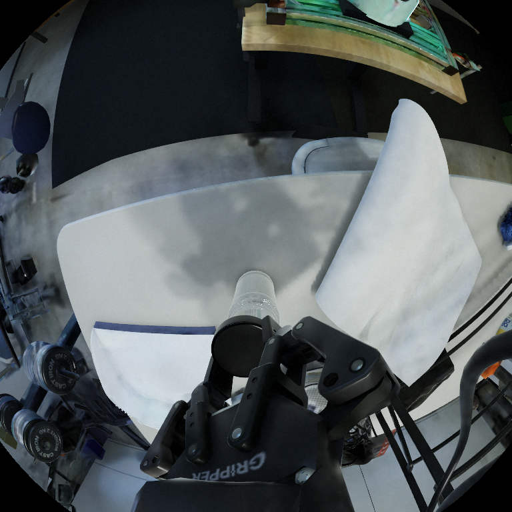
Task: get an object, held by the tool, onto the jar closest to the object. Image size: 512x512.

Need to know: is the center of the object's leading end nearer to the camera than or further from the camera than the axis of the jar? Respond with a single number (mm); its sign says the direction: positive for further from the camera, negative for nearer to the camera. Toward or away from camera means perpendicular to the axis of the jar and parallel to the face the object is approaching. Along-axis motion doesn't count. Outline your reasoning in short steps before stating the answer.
Leading end at (245, 343), jar at (253, 328)
Gap along the axis ≈ 21.4 mm
Pushed straight on, it lands at (246, 329)
Its miss has a component of 2.1 px further from the camera
Scale that way ≈ 0.97 px/mm
Offset = 2.1 / 0.97 = 2.2 mm
Answer: +2.2
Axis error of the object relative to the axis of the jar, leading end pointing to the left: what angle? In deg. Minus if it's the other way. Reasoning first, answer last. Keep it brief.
Leading end at (245, 343)
10 mm back along its center line: (244, 350)
If it were straight, that would be at (244, 351)
The difference has a component of 0.3 px to the right
At about 1.35 px/mm, that's 0.3 / 1.35 = 0.2 mm
Its tail end leans asin(0.2 / 10) = 1° that way, so its leading end points to the left
Answer: +1
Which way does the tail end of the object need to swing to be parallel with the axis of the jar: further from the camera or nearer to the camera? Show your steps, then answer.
Leading end at (245, 343)
10 mm back along its center line: (244, 350)
If it were straight, that would be at (244, 351)
The difference has a component of 1.0 px nearer to the camera
At about 1.05 px/mm, that's 1.0 / 1.05 = 1.0 mm
Its tail end leans asin(1.0 / 10) = 6° that way, so its leading end points further from the camera
Answer: Further
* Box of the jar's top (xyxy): [228, 305, 278, 348]
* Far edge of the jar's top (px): (251, 348)
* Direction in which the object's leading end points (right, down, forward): [-0.02, -0.11, 0.99]
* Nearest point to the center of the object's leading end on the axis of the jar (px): (252, 342)
